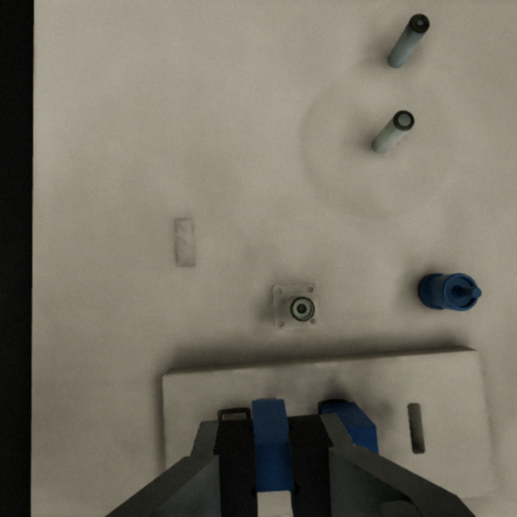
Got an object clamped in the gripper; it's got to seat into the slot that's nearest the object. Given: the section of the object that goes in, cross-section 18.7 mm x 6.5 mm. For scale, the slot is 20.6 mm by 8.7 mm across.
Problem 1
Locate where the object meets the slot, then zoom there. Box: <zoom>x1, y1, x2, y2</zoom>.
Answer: <zoom>160, 287, 390, 517</zoom>
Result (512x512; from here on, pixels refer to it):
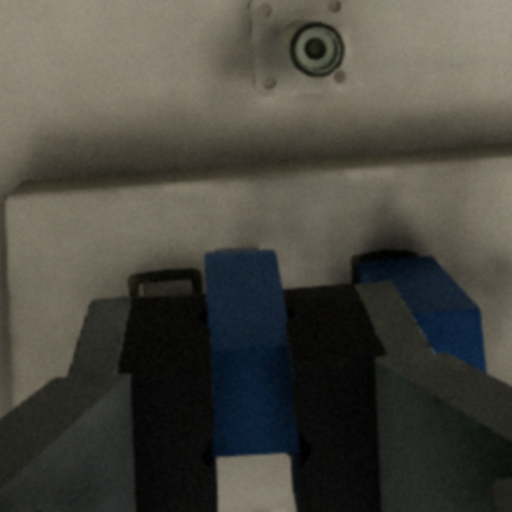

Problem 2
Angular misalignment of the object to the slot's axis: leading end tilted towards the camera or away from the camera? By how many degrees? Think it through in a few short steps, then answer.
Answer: If it were straight, the object would be seen about 25° from end-on
It's seen about 16° from end-on
Its rear end leans 25 - 16 = 9° towards the camera, so its leading end points away from the camera
Answer: 9° away

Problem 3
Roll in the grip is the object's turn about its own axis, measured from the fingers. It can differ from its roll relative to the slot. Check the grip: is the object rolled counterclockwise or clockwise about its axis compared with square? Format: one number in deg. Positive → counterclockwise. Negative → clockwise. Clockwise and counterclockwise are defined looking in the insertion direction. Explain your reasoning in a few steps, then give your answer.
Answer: Across its leading end, its midline runs from (217, 319) to (262, 316)
Square in the fingers, that would run from (217, 319) to (262, 316)
So it's rolled about 0°
Answer: 0

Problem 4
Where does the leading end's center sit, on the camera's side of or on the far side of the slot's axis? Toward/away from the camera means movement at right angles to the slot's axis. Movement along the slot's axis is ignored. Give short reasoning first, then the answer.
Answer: Leading end at (239, 318), slot at (168, 349)
Gap along the axis ≈ 9.8 mm
Pushed straight in, it lands at (235, 288)
Its miss has a component of 58.2 px towards the camera
Scale that way ≈ 6.66 px/mm
Offset = 58.2 / 6.66 = 8.7 mm
Answer: camera's side
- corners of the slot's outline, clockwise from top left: (137, 283), (192, 278), (200, 416), (144, 421)
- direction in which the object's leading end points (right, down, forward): [-0.02, 0.25, 0.97]
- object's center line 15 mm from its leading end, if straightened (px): (248, 378)
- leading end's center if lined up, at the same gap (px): (165, 386)
